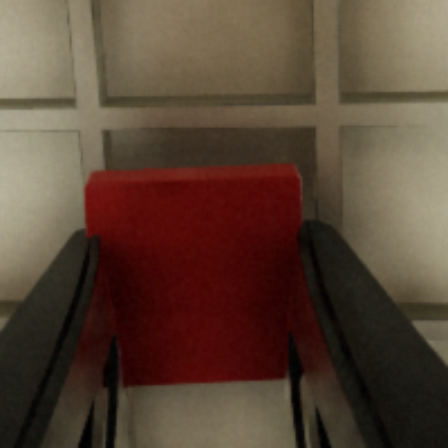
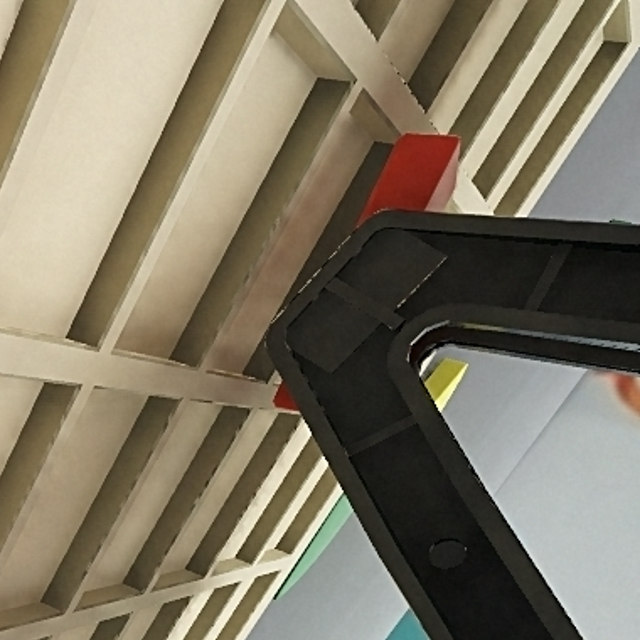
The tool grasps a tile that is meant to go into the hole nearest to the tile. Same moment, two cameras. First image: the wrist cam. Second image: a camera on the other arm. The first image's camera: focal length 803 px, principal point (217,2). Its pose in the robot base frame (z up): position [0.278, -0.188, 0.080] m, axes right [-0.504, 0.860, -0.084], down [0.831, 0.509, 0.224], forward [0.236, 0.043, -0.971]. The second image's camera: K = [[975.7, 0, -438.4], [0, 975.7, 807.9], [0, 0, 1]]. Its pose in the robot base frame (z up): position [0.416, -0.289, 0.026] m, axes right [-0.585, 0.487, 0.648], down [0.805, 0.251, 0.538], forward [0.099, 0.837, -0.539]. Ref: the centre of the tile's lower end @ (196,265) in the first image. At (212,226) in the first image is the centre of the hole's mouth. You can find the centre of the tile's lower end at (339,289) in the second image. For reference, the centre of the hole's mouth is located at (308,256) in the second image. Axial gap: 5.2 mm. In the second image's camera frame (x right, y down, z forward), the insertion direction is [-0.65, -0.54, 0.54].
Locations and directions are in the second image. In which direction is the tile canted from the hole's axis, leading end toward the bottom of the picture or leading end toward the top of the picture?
Down
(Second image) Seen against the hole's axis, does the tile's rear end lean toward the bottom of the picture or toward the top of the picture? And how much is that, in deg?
Up, 5.4°
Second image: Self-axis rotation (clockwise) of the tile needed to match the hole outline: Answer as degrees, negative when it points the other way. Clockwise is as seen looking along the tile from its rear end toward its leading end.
-1.0
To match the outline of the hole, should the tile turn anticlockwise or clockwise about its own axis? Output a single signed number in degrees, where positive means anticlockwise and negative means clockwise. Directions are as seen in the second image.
+1.0
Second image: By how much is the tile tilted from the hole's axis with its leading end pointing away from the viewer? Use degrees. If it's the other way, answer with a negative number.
-7.4
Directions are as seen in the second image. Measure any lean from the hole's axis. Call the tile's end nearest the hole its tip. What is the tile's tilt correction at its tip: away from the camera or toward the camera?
The tip needs 7.4° away from the camera.
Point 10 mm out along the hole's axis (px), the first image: (205,268)
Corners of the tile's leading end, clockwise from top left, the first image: (88,169), (296,162), (299,357), (97,366)
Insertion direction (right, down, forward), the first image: [0.08, -0.22, 0.97]
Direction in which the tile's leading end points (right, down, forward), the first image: [-0.03, -0.12, 0.99]
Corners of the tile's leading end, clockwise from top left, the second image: (401,130), (405,179), (292,410), (269,406)
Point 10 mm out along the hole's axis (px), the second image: (404,277)
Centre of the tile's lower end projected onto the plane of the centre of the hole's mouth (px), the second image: (290,278)
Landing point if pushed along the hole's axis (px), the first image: (200,243)
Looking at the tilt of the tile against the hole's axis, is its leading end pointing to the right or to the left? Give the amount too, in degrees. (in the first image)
Left, 5.6°
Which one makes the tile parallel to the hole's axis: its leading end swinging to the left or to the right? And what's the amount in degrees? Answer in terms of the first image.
Right, 5.6°
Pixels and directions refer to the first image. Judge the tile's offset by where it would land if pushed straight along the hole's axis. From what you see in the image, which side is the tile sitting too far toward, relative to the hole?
The left
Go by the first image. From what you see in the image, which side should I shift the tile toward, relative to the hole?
The right
